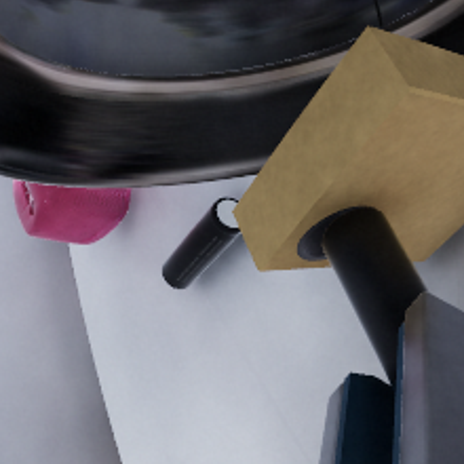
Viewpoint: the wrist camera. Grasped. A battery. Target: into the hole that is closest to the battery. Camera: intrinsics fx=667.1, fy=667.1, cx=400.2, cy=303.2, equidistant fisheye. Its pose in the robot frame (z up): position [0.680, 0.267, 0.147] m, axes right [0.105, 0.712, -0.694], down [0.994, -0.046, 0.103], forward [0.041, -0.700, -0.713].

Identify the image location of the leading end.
(350, 226)
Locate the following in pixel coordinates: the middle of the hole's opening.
(338, 234)
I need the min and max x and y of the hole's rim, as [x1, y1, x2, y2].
[303, 210, 373, 256]
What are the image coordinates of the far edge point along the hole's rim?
(346, 248)
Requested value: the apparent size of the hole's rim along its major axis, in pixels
76 px
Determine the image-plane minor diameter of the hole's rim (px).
33 px
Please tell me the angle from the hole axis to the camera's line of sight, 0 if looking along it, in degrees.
64 degrees
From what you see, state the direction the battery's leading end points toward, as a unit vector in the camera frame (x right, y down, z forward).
[-0.42, -0.78, 0.46]
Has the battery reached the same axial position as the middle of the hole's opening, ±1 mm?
yes
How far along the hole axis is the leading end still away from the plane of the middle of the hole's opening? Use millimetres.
1 mm
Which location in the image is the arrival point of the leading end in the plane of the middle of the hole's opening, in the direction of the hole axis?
(349, 224)
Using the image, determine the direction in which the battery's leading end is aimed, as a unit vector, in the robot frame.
[-0.80, -0.59, -0.12]
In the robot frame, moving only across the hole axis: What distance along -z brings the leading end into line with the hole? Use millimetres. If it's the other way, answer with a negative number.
-1
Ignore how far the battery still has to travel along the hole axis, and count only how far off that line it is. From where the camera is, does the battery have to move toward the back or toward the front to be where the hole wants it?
back
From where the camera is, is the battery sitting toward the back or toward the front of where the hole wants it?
front
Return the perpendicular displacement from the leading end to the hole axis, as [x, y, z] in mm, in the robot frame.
[1.7, -3.0, 0.6]
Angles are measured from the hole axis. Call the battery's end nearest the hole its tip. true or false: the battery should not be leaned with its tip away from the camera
true
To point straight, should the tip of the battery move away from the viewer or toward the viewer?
toward
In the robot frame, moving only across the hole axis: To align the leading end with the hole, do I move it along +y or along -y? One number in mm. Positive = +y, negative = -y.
-3
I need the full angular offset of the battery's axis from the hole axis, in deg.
9 degrees
